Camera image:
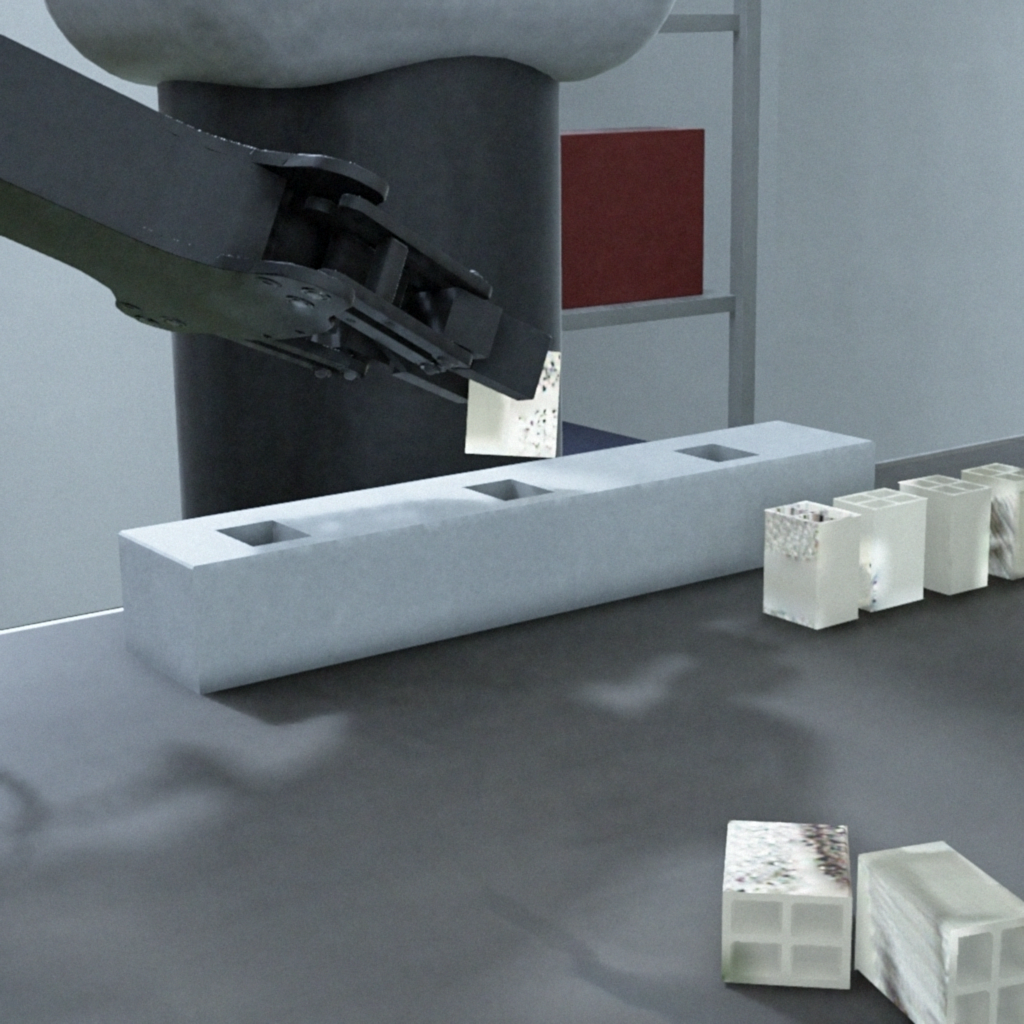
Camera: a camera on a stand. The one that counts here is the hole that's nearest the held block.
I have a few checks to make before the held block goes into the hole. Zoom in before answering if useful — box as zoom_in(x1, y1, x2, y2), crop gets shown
zoom_in(420, 400, 590, 570)
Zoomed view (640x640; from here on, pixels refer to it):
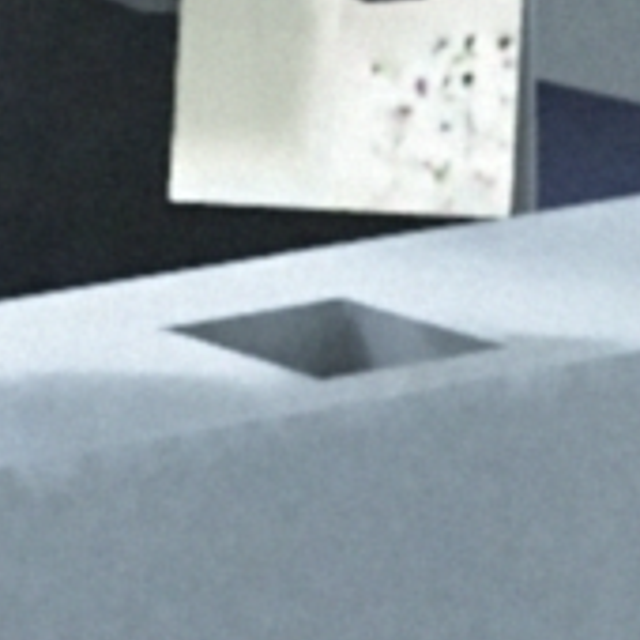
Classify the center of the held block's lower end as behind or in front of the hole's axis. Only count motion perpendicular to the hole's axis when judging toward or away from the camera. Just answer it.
in front
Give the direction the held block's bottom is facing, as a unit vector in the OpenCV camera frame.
[-0.06, 1.00, 0.03]
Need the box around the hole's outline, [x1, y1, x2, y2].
[155, 295, 511, 380]
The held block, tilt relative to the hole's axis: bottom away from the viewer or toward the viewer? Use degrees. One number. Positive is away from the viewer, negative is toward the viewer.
-12
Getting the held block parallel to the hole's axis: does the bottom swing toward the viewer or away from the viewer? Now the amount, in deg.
away, 12°
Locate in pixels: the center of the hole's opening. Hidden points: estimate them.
(332, 337)
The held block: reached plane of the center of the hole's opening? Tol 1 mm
no
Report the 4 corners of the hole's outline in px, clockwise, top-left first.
(155, 328), (341, 295), (511, 346), (322, 380)
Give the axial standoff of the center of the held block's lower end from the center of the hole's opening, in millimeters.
9 mm
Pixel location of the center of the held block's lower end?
(338, 207)
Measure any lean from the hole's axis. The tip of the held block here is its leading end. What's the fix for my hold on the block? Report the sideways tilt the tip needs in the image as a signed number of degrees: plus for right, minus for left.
4°
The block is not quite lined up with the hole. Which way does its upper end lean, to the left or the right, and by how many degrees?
To the right, 4°
